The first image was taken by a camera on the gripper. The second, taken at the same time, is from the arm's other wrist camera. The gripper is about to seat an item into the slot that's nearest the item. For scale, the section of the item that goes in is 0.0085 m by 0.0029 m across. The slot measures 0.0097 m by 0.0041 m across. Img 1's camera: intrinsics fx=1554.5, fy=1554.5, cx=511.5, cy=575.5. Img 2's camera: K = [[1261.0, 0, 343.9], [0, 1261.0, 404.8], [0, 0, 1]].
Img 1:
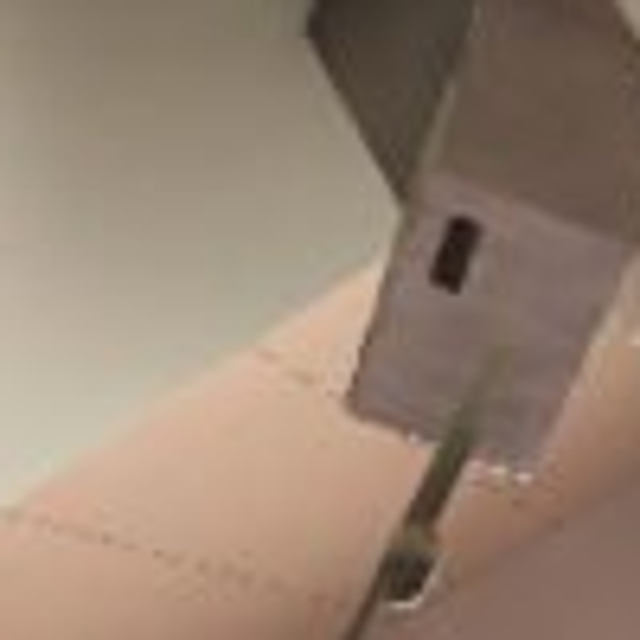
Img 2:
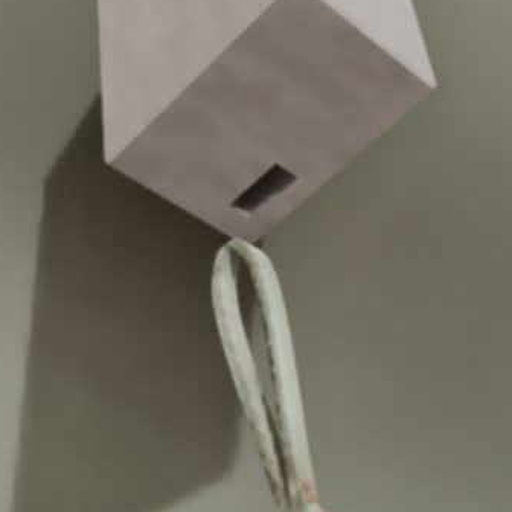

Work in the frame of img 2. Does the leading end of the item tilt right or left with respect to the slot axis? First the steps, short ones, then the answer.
Leading end at (234, 247)
30 mm back along its center line: (284, 451)
If it were straight, that would be at (258, 436)
The difference has a component of 22.7 px right
At about 8.85 px/mm, that's 22.7 / 8.85 = 2.6 mm
Its back end leans asin(2.6 / 30) = 5° that way, so its leading end points left
Answer: left
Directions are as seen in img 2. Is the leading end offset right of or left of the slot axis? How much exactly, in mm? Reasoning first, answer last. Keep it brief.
Leading end at (234, 247), slot at (262, 191)
Gap along the axis ≈ 16.1 mm
Pushed straight in, it lands at (223, 163)
Its miss has a component of 35.1 px left
Scale that way ≈ 7.36 px/mm
Offset = 35.1 / 7.36 = 4.8 mm
Answer: 4.8 mm left
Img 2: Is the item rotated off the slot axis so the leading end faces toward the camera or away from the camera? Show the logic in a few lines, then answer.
If it were straight, the item would be seen about 45° from end-on
It's seen about 53° from end-on
Its back end leans 53 - 45 = 8° away from the camera, so its leading end points toward the camera
Answer: toward
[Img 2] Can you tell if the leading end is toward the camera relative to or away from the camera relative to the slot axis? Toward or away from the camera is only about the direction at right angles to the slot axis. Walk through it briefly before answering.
Img 2: leading end at (234, 247), slot at (262, 191)
Img 1: leading end at (503, 354), slot at (455, 254)
Let g be the gap along the axis, d the offset away from img 2's camera, and s the offset to the right in img 2
s ≈ -4.8 mm
In img 2 it looks 6.4 mm out along the axis: 0.67 g + 0.74 d + 0.01 s = 6.4
In img 1 it looks 9.2 mm out along the axis: 0.49 g - 0.67 d + 0.56 s = 9.2
Solving: g = 16.2 mm, d = -5.9 mm
Answer: toward
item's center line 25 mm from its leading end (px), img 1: (445, 471)
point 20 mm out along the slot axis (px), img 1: (434, 345)
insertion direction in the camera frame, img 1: [0.08, -0.64, 0.76]
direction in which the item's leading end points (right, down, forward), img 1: [0.22, -0.57, 0.79]
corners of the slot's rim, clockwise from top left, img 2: (228, 205), (276, 163), (297, 177), (250, 218)
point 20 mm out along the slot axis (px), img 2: (279, 297)
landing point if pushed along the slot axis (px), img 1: (515, 280)
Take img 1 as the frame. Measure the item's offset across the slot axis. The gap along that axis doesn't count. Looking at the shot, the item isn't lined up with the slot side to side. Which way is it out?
Right
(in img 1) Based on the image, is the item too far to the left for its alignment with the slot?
No
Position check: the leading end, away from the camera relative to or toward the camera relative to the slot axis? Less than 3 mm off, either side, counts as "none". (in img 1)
none
